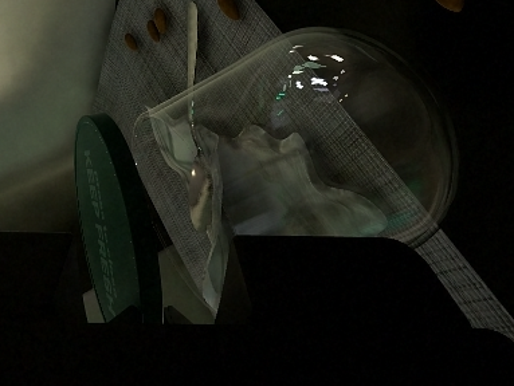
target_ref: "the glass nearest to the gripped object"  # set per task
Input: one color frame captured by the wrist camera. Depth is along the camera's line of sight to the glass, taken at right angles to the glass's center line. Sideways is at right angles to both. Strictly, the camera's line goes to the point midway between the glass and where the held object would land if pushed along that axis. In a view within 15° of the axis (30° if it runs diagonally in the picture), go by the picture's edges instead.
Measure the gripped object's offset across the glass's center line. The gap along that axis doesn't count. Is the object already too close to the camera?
No
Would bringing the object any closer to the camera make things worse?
No
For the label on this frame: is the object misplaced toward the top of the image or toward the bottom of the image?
Top
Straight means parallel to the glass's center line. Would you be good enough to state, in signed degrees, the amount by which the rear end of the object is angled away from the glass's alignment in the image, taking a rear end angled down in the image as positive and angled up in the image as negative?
-11°
